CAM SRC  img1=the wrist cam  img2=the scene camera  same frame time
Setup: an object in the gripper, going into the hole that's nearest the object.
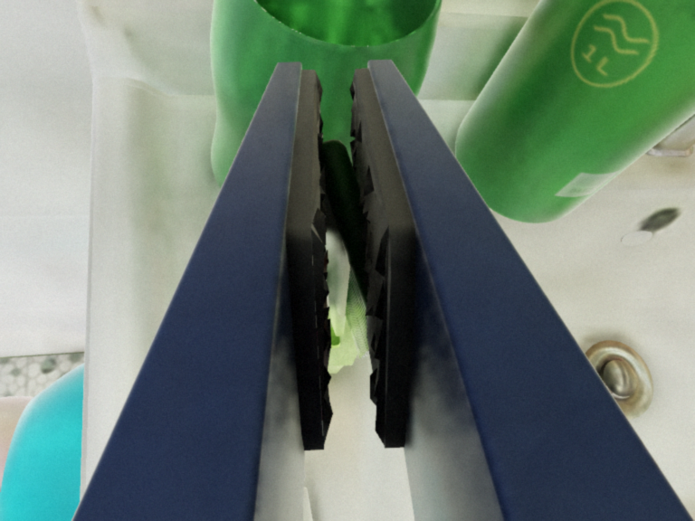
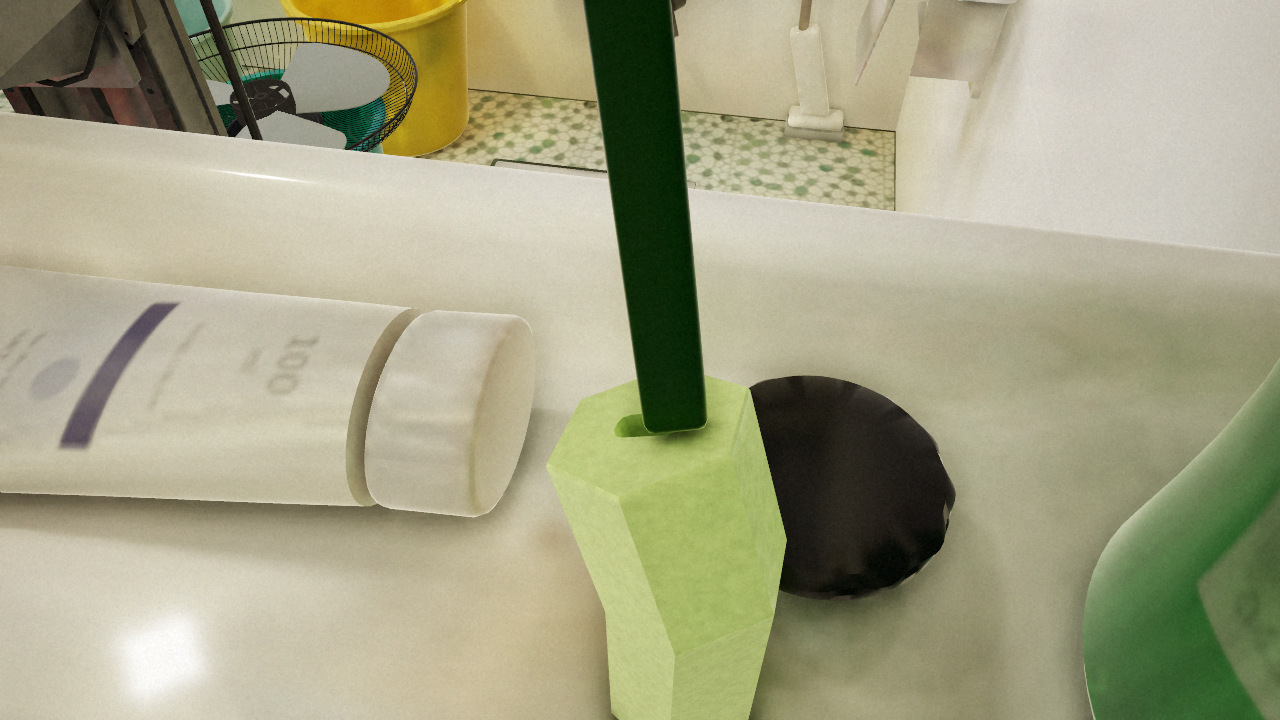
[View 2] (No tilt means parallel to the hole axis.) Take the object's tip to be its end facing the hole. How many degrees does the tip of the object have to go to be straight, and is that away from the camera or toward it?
5°, toward the camera
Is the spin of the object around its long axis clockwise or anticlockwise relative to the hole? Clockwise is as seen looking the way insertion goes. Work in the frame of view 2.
Anticlockwise
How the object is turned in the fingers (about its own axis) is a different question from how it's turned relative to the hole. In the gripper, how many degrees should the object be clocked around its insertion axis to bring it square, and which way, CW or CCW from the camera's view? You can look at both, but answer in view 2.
16° CW
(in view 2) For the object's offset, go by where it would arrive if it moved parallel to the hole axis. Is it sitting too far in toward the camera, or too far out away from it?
Too far in toward the camera
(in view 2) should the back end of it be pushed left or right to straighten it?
left
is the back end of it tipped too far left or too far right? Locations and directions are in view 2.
right
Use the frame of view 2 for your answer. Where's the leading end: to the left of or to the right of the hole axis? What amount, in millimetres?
3.7 mm right
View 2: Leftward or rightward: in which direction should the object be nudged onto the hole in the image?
Leftward
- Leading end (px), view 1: (337, 327)
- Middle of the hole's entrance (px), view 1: (334, 337)
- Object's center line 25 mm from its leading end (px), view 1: (337, 321)
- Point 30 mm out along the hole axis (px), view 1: (332, 343)
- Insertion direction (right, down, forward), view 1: [-0.01, 0.05, 1.00]
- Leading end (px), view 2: (676, 426)
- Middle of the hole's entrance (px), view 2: (648, 424)
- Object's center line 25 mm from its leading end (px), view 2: (657, 266)
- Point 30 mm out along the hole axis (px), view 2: (587, 235)
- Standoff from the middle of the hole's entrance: 0.9 mm
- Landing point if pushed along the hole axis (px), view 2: (677, 430)
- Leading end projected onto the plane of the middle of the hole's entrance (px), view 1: (337, 327)
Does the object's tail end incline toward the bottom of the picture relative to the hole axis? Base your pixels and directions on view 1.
No
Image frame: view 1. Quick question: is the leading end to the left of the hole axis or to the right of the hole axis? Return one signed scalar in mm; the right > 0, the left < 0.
1.7
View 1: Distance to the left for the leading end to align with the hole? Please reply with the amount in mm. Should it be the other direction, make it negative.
1.7
